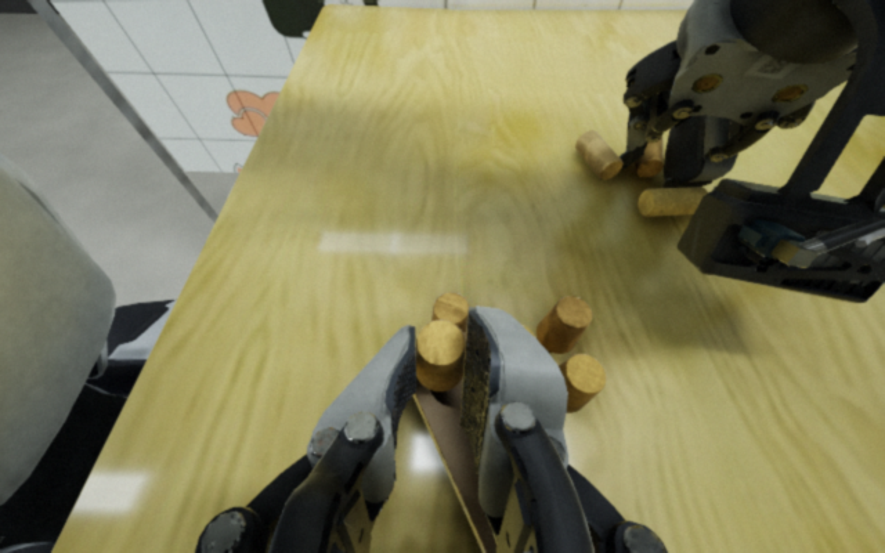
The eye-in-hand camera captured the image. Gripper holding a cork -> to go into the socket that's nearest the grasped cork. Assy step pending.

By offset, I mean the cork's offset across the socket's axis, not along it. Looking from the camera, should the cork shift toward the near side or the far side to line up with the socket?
Near side
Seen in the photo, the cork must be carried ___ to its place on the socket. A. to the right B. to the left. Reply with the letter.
A
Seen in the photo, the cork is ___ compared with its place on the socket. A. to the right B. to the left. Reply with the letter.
B
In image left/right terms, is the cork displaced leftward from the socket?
Yes
